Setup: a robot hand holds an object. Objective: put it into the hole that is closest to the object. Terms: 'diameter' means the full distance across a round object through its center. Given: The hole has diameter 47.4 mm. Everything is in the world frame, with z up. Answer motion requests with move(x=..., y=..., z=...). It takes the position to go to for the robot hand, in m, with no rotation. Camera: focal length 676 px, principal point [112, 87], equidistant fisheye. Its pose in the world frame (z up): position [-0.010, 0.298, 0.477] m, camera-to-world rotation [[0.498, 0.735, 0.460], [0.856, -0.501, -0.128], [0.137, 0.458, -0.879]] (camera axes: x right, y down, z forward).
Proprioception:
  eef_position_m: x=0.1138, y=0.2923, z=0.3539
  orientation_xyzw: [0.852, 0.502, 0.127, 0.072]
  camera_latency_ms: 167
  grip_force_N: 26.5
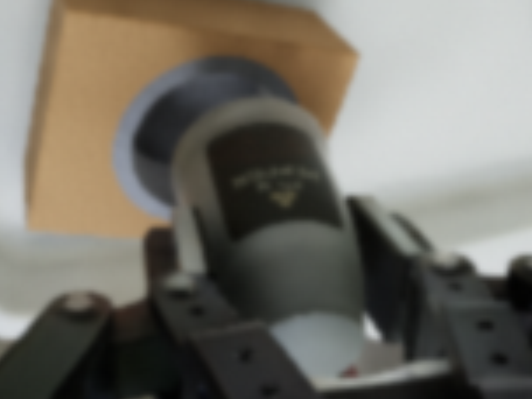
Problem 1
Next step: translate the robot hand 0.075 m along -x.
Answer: move(x=0.0388, y=0.2923, z=0.3539)
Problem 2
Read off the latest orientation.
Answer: [0.852, 0.502, 0.127, 0.072]
